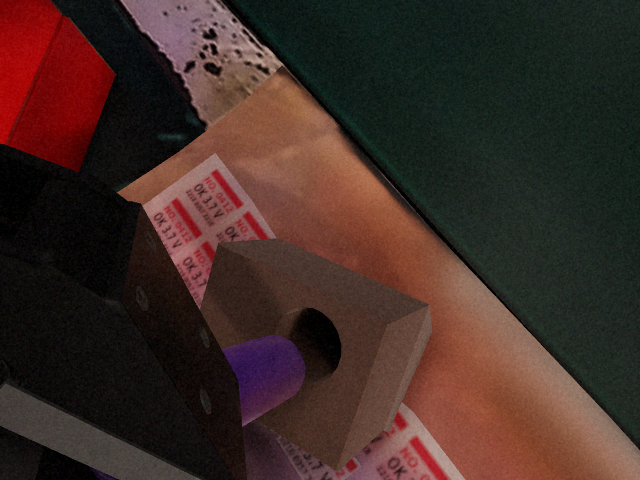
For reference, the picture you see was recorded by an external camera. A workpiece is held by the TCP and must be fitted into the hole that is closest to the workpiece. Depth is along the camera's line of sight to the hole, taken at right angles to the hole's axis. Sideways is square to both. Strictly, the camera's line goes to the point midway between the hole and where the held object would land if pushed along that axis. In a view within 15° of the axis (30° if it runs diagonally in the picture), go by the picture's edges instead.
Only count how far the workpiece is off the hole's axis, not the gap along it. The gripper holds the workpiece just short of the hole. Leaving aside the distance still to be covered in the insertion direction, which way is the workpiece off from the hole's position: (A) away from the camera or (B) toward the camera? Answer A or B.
A
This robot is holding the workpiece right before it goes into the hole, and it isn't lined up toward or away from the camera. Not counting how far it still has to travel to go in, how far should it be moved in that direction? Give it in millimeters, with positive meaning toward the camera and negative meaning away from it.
+6.5 mm
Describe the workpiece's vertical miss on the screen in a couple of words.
Too far down
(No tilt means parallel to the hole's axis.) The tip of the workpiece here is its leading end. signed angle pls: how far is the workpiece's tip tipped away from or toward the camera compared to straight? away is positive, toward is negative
+10°
